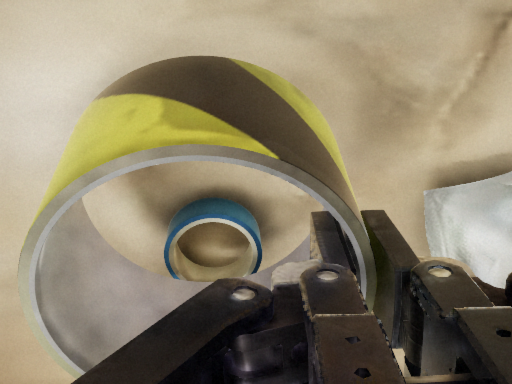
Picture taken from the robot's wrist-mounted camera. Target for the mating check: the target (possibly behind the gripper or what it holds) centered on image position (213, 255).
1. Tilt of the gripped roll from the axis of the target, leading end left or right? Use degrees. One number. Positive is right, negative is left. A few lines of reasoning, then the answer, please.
Leading end at [205, 186]
30 mm back along its center line: [203, 244]
If it were straight, that would be at [202, 239]
The difference has a component of 0.3 px right
At about 3.68 px/mm, that's 0.3 / 3.68 = 0.1 mm
Its rear end leans asin(0.1 / 30) = 0° that way
So: 0

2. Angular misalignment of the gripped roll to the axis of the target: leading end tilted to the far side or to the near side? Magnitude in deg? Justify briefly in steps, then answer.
If it were straight, the gripped roll would be seen about 28° from end-on
It's seen about 32° from end-on
Its rear end leans 32 - 28 = 4° to the far side, so its leading end points to the near side
So: 4 degrees to the near side

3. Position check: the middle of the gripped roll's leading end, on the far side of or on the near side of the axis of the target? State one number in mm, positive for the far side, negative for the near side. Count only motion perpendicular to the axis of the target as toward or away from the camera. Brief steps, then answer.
Leading end at [205, 186], target at [213, 255]
Gap along the axis ≈ 7.2 mm
Pushed straight on, it lands at [205, 176]
Its miss has a component of 79.0 px to the near side
Scale that way ≈ 2.53 px/mm
Offset = 79.0 / 2.53 = 31.2 mm
So: -31.2
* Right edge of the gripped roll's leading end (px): [340, 190]
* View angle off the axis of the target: 35 degrees
